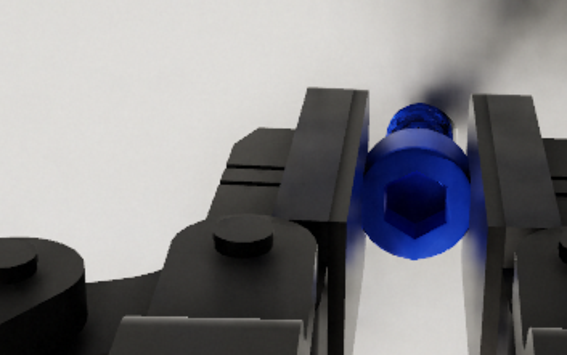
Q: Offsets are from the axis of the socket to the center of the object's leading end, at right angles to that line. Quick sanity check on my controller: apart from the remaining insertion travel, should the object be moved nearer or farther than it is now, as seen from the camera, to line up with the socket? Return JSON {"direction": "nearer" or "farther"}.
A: {"direction": "farther"}

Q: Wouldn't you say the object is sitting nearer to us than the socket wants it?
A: Yes

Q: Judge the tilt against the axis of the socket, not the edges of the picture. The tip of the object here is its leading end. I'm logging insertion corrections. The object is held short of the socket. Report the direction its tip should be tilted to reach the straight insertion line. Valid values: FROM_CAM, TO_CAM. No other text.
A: TO_CAM
